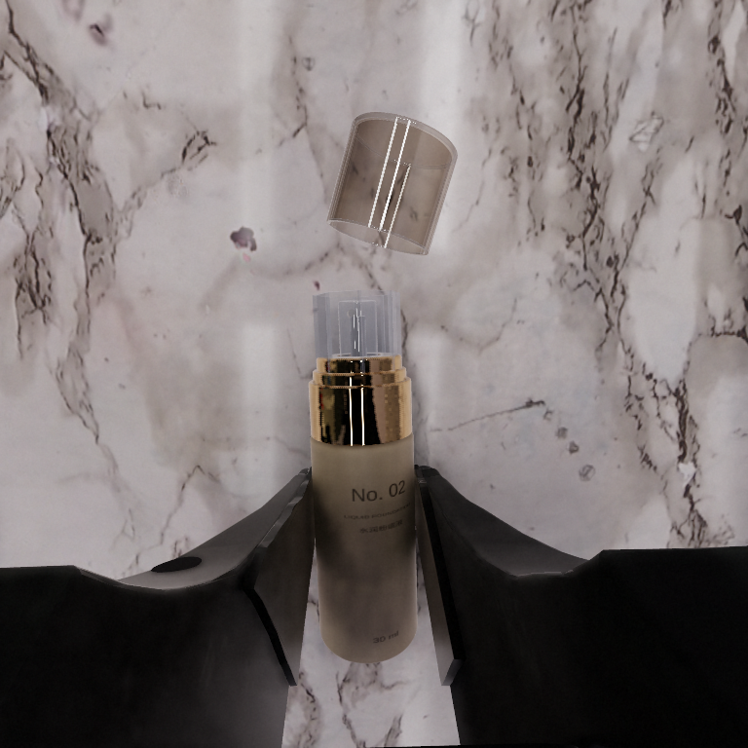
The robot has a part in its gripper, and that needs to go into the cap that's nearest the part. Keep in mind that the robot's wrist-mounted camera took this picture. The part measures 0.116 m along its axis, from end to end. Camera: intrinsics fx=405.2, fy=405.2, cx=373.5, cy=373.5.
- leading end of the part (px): [356, 293]
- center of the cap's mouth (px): [377, 239]
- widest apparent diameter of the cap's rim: 100 px
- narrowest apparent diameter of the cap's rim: 15 px
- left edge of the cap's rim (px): [329, 224]
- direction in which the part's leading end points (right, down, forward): [-0.03, -0.99, -0.11]
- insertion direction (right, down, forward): [0.28, -0.94, -0.17]
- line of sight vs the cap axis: 82°
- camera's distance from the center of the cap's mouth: 13.4 cm

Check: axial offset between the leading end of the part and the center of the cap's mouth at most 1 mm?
no
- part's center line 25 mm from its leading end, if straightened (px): [335, 367]

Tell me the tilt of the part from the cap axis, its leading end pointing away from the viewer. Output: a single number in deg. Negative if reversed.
4

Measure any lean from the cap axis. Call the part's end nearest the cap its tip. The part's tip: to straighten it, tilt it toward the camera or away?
Toward, by 4°.

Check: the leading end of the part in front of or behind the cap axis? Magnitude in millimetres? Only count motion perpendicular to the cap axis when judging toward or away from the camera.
0.0 mm

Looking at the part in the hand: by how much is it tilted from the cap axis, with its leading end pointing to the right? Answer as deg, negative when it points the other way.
-18
